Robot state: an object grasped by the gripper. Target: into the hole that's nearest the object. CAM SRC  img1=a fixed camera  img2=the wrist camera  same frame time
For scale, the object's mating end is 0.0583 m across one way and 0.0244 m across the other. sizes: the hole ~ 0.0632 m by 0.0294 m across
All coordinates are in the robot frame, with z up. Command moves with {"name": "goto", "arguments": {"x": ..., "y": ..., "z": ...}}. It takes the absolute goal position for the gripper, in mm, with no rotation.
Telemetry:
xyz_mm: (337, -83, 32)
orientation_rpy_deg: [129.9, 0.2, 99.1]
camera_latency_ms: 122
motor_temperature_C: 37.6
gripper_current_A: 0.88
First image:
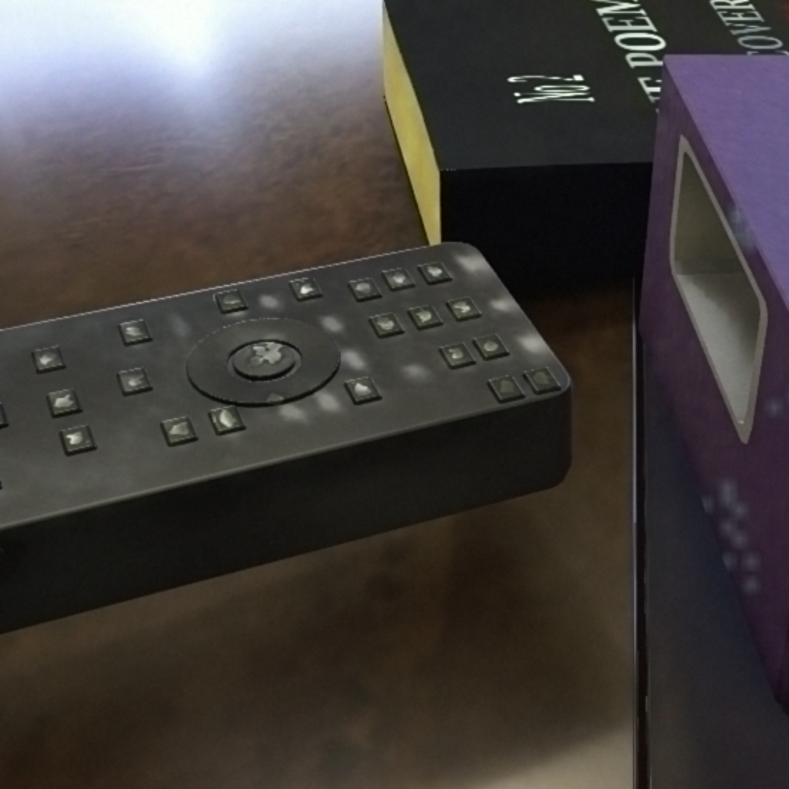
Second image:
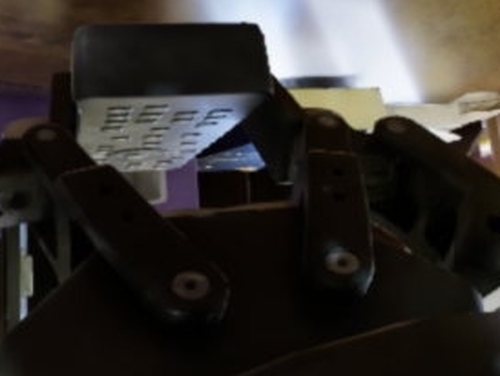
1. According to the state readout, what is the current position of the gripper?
(337, -83, 32)
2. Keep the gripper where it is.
{"name": "goto", "arguments": {"x": 337, "y": -83, "z": 32}}
